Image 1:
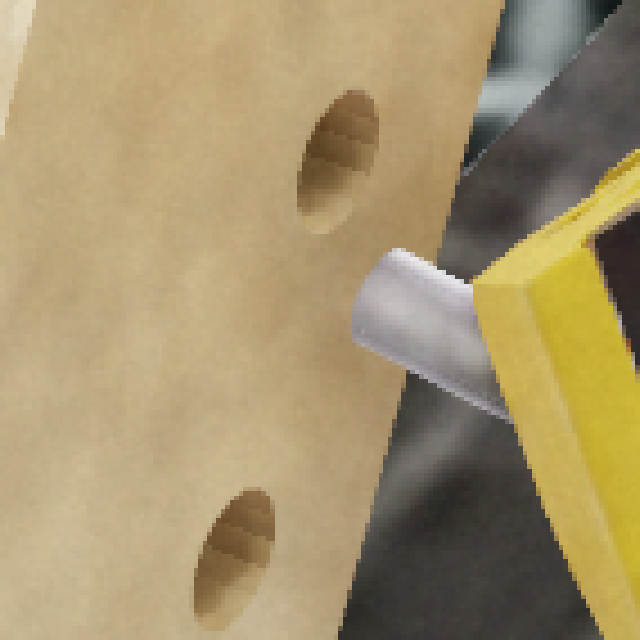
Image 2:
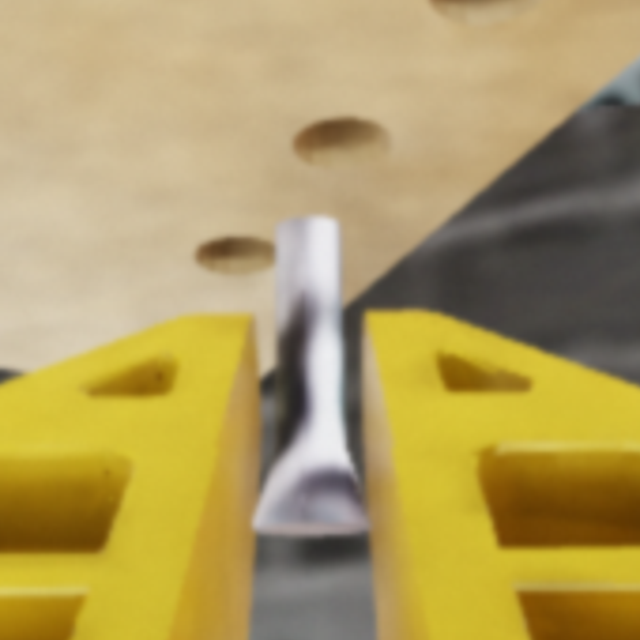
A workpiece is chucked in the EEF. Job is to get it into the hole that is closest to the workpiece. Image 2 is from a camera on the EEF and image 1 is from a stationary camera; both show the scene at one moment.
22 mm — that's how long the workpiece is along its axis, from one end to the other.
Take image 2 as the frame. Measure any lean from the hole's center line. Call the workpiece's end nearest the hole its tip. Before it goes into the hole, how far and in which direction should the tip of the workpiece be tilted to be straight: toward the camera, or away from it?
8° away from the camera

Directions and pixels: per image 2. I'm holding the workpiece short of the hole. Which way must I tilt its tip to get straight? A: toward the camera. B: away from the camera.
B

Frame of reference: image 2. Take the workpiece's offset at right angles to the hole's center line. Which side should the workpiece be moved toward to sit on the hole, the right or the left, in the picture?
right

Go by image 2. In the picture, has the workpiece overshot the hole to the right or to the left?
It has overshot to the left.

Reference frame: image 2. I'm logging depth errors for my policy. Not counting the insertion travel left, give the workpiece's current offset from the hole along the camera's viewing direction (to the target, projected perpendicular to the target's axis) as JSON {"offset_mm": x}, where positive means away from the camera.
{"offset_mm": 5.1}

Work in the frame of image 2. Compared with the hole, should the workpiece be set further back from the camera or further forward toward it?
Further forward
